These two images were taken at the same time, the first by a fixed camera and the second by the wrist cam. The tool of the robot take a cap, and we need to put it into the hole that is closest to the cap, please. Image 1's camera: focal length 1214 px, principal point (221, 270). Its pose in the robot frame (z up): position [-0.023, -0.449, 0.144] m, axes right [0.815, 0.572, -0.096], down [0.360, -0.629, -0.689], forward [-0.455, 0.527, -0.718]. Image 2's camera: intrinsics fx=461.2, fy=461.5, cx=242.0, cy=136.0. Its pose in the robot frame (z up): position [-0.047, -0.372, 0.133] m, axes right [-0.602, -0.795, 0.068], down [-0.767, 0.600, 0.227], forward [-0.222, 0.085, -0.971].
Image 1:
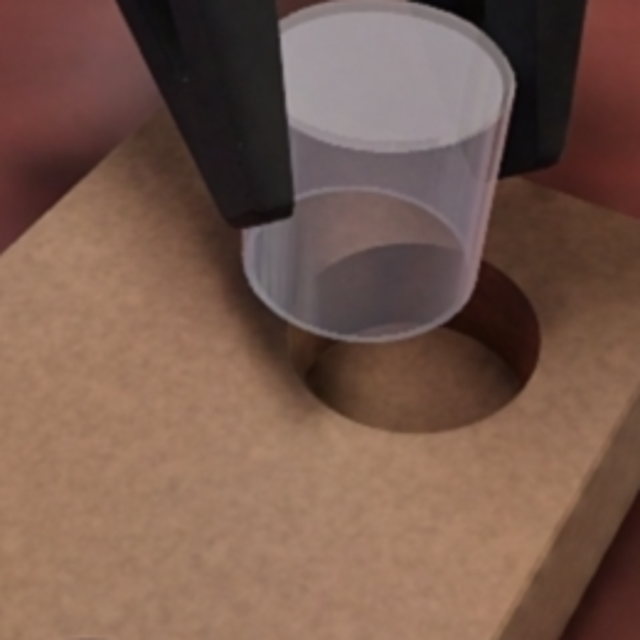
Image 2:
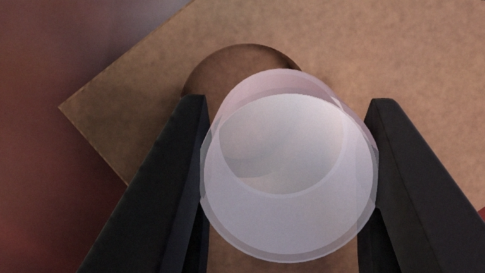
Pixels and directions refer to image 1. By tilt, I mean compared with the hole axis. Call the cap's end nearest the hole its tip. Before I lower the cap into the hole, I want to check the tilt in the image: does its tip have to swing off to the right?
Yes

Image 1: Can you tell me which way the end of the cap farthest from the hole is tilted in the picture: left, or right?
Right

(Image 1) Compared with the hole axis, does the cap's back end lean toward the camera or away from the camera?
away

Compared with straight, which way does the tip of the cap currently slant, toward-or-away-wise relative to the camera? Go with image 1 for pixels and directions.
Toward the camera
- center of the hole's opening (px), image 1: (411, 331)
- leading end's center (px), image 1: (359, 258)
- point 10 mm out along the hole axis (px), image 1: (413, 271)
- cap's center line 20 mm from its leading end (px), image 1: (375, 106)
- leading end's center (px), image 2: (280, 136)
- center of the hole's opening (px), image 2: (247, 112)
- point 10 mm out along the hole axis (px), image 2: (251, 122)
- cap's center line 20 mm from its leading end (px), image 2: (286, 169)
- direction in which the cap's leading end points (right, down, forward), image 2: [0.04, -0.24, 0.97]
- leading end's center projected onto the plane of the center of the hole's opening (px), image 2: (272, 123)
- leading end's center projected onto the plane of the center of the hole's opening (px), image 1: (360, 331)
